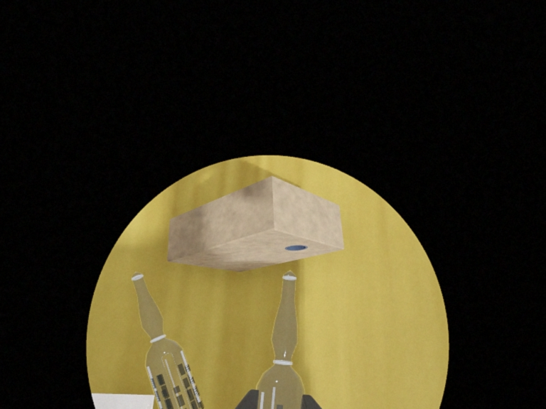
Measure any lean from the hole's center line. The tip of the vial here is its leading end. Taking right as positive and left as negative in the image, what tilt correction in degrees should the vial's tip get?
-8°
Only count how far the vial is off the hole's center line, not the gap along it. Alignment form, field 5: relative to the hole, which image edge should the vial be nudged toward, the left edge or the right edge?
Right edge
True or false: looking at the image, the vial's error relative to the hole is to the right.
False
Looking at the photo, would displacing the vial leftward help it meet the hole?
No
